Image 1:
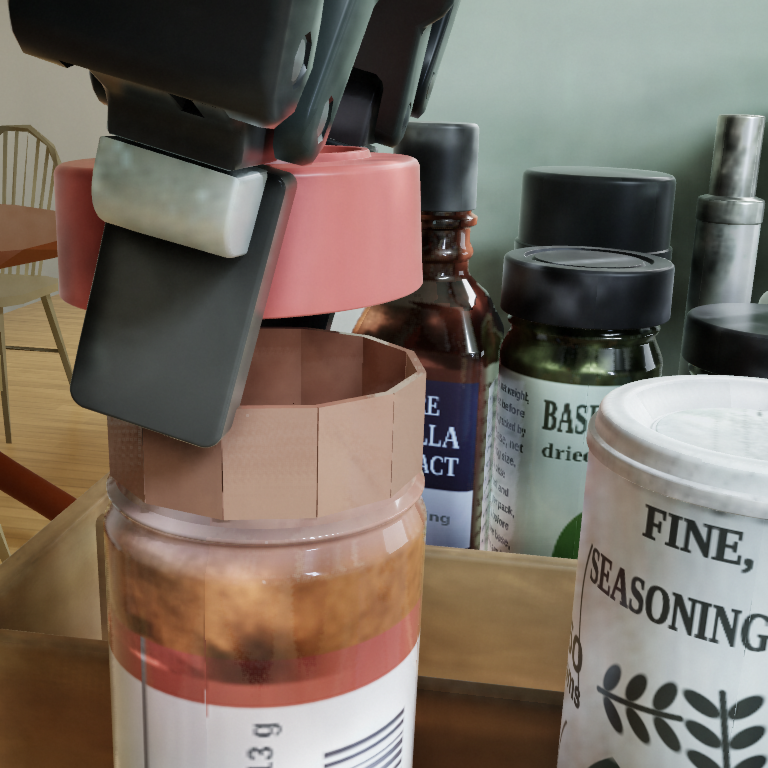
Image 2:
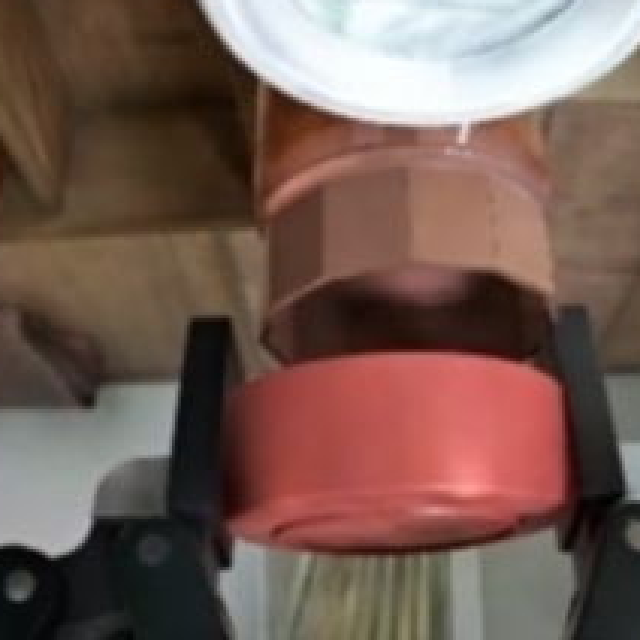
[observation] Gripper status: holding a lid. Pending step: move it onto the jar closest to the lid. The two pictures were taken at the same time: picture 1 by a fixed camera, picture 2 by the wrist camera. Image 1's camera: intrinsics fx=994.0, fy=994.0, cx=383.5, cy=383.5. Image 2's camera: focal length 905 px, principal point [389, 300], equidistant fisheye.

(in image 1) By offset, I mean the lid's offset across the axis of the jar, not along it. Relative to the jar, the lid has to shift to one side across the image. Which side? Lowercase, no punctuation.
right
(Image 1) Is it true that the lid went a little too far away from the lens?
Yes
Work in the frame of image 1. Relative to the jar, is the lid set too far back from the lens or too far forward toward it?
Too far back from the lens, 4.8 mm.
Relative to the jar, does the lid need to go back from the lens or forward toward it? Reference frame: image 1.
Forward toward the lens, 4.8 mm.
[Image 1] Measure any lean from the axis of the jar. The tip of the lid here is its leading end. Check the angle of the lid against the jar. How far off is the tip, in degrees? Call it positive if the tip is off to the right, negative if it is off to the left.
+2.2°
